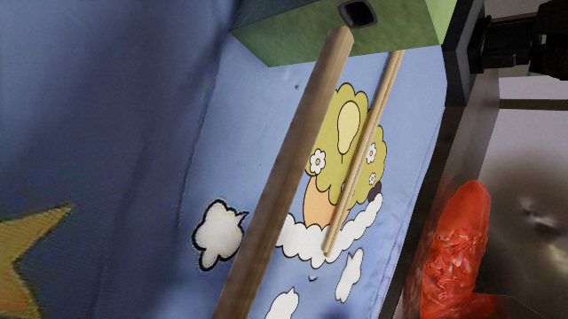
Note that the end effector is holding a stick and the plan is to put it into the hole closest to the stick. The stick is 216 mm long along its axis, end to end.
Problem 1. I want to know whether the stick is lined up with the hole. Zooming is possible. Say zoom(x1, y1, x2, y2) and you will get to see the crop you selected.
zoom(280, 0, 400, 120)
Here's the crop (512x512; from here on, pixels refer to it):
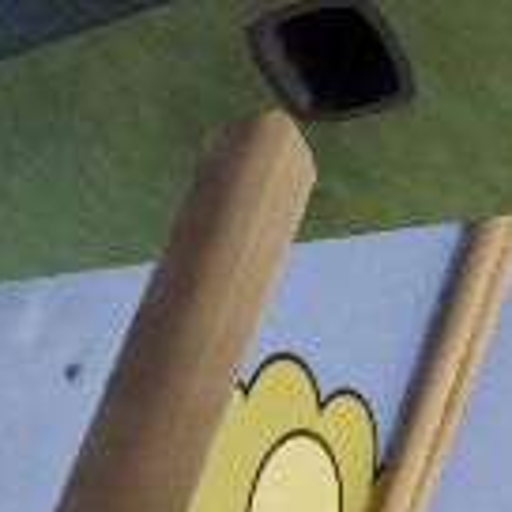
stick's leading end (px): (266, 143)
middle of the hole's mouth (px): (329, 63)
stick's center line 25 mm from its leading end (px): (141, 461)
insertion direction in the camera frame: [0.37, -0.92, 0.15]
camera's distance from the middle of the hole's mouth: 9.4 cm
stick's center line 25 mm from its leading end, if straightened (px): (133, 476)
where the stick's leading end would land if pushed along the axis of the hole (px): (316, 20)
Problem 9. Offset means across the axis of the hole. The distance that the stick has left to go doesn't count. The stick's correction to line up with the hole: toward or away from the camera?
Away
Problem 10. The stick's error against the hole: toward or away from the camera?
Toward
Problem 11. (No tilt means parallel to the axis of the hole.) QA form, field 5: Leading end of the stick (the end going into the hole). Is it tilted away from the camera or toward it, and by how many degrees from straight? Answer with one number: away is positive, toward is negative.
6°
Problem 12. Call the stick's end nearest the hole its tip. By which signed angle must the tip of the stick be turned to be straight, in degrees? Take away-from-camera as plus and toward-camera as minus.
-6°
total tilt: 6 deg
